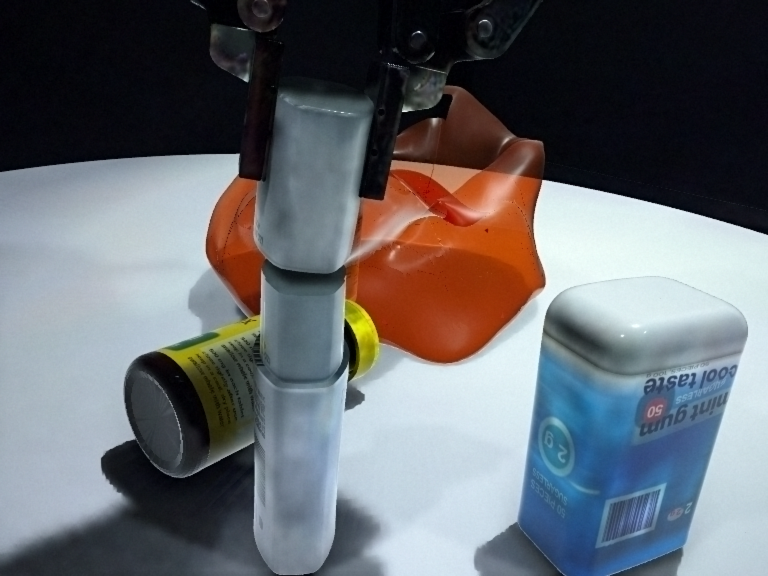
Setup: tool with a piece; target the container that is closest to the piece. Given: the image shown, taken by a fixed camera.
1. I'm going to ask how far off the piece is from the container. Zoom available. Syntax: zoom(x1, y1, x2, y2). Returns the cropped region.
zoom(160, 50, 480, 370)
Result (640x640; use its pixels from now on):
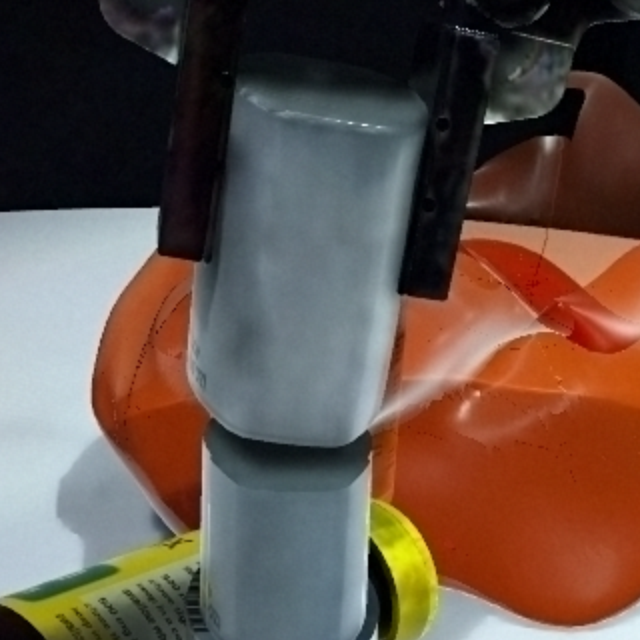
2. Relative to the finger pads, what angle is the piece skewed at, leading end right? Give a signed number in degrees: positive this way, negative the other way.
+2
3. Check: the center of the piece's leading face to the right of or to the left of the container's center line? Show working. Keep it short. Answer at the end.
Leading end at (285, 379), container at (289, 436)
Gap along the axis ≈ 5.4 mm
Pushed straight on, it lands at (284, 411)
Its miss has a component of 5.8 px left
Scale that way ≈ 6.51 px/mm
Offset = 5.8 / 6.51 = 0.9 mm
So: Left
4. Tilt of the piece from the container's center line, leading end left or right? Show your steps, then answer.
Leading end at (285, 379)
30 mm back along its center line: (311, 192)
If it were straight, that would be at (293, 187)
The difference has a component of 18.6 px right
At about 6.83 px/mm, that's 18.6 / 6.83 = 2.7 mm
Its top leans asin(2.7 / 30) = 5° that way, so its leading end points left
So: Left
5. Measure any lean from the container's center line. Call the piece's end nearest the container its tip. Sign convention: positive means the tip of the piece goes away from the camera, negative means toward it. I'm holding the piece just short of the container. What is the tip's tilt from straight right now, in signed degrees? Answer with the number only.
4
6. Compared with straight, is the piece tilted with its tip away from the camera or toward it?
It's tilted with its tip away from the camera.
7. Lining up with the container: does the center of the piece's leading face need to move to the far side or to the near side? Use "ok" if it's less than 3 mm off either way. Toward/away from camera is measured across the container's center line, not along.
Near side
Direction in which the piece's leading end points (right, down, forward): [-0.18, 0.88, 0.44]
